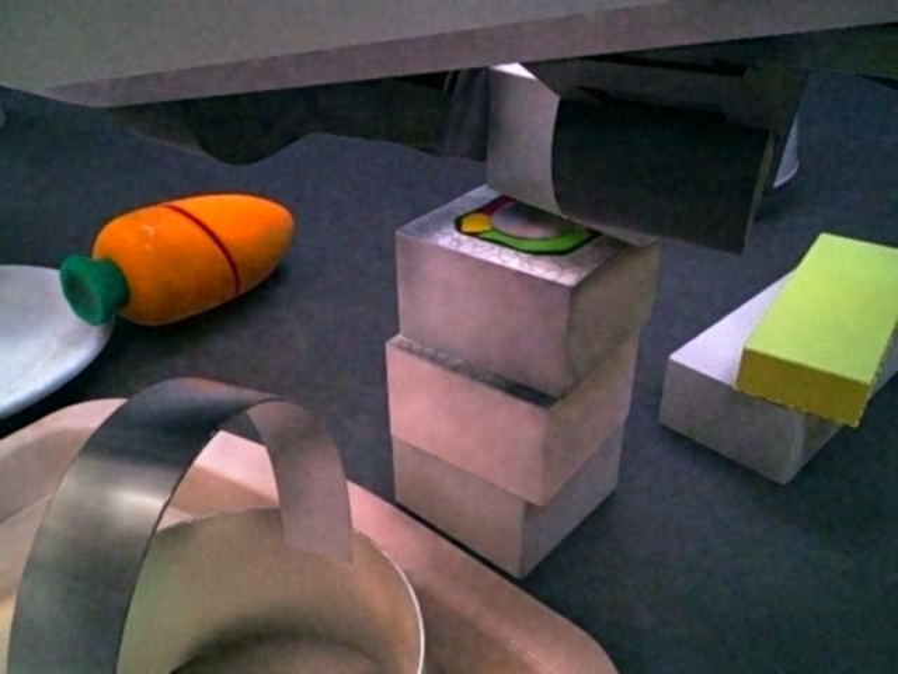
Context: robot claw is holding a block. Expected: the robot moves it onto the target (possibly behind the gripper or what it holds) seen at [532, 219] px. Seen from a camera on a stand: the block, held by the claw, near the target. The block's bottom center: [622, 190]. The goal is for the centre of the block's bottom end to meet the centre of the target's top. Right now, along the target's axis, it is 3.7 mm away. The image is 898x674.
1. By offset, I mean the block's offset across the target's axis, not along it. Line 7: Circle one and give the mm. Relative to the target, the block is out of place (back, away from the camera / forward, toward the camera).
Back, away from the camera, 7.6 mm

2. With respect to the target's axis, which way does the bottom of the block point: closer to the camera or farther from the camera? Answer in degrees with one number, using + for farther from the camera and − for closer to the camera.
1
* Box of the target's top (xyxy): [391, 171, 668, 284]
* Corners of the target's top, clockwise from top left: [391, 228], [502, 171], [668, 211], [572, 284]
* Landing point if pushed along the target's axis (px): [620, 209]
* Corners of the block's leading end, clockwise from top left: [484, 191], [608, 145], [763, 190], [641, 252]
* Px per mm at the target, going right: 5.3
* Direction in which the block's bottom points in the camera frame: [0.02, 0.85, 0.53]

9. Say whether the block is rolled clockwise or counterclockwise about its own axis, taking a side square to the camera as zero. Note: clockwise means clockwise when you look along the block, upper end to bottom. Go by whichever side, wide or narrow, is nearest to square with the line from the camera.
Clockwise

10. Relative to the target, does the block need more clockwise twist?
No.

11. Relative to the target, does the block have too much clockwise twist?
Yes.
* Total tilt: 1 deg
